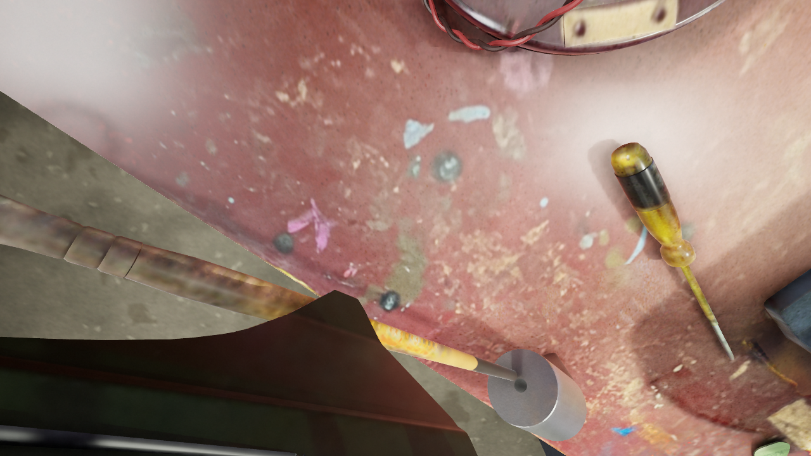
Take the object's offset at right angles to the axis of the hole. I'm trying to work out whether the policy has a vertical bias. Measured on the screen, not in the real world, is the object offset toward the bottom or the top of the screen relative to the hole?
Top

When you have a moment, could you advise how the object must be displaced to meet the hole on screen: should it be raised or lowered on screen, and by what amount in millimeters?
Lowered, 3.3 mm

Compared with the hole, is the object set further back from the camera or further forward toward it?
Further back

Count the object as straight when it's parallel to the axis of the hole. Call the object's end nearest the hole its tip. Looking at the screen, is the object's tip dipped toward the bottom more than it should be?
No

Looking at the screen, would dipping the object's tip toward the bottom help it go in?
Yes
